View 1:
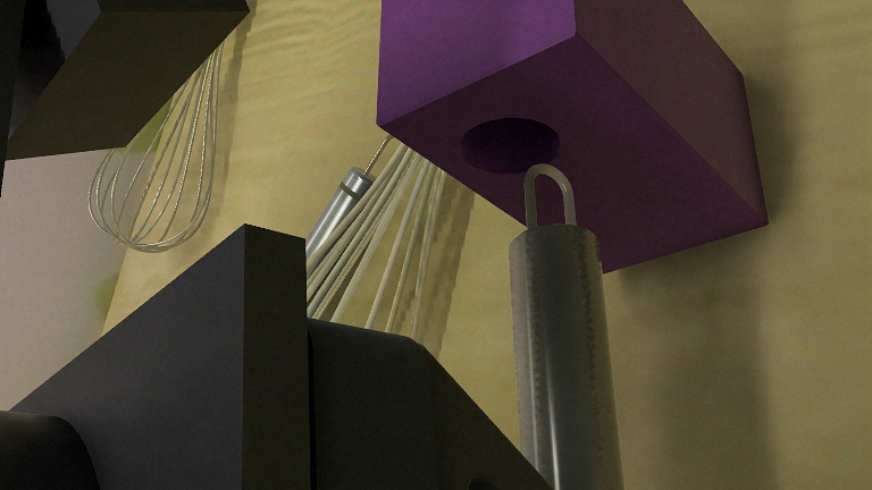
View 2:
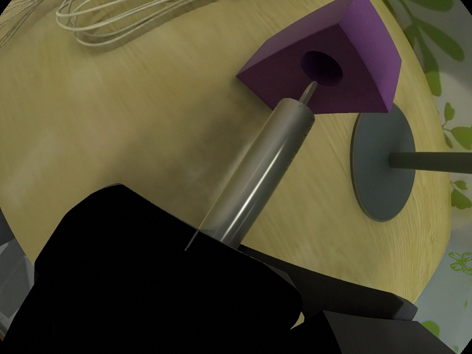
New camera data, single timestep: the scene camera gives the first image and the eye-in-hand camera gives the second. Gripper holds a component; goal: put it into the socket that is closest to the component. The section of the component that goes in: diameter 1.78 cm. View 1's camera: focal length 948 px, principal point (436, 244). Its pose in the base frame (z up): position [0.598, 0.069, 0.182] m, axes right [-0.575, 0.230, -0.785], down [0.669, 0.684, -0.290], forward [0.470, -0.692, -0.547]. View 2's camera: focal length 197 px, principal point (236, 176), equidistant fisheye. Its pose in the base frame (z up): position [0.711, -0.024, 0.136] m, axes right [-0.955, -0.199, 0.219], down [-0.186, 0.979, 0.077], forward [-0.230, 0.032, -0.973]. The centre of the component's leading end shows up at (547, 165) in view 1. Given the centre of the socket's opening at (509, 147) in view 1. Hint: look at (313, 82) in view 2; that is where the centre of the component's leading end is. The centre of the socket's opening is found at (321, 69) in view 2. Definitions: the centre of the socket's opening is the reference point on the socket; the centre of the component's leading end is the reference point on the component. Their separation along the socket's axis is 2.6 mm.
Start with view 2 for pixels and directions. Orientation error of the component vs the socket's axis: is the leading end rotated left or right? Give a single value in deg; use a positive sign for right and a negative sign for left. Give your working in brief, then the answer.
Leading end at (313, 82)
50 mm back along its center line: (260, 172)
If it were straight, that would be at (258, 170)
The difference has a component of 2.3 px right
At about 2.52 px/mm, that's 2.3 / 2.52 = 0.9 mm
Its back end leans asin(0.9 / 50) = 1° that way, so its leading end points left
=> -1
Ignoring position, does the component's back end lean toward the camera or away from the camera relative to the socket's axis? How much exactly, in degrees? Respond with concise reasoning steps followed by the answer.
If it were straight, the component would be seen about 51° from end-on
It's seen about 52° from end-on
Its back end leans 52 - 51 = 1° away from the camera, so its leading end points toward the camera
=> away, 1 deg
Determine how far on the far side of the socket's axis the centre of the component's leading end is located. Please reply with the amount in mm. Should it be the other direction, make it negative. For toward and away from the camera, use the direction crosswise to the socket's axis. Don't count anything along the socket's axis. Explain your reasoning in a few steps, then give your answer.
View 2: leading end at (313, 82), socket at (321, 69)
View 1: leading end at (547, 165), socket at (509, 147)
Let g be the gap along the axis, d the offset away from view 2's camera, and s the offset to the right in view 2
s ≈ 0.2 mm
In view 2 it looks 7.5 mm out along the axis: 0.73 g + 0.68 d = 7.5
In view 1 it looks 7.5 mm across the axis (right is positive): 0.9 d + 0.43 s = 7.5
Solving: g = 2.6 mm, d = 8.2 mm
=> 8.2
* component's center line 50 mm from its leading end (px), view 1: (565, 398)
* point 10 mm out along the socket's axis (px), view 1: (511, 189)
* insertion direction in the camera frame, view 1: [0.01, -0.89, 0.46]
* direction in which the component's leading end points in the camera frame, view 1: [-0.01, -0.88, 0.47]
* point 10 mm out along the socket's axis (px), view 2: (312, 83)
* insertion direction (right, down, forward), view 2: [0.55, -0.83, 0.06]
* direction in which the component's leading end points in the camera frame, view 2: [0.53, -0.84, 0.05]
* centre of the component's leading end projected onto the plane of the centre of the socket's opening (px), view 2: (315, 79)
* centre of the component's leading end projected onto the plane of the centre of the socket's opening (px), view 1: (546, 154)
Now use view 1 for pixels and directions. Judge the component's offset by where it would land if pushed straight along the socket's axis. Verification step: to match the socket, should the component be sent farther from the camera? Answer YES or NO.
NO
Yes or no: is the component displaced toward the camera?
No
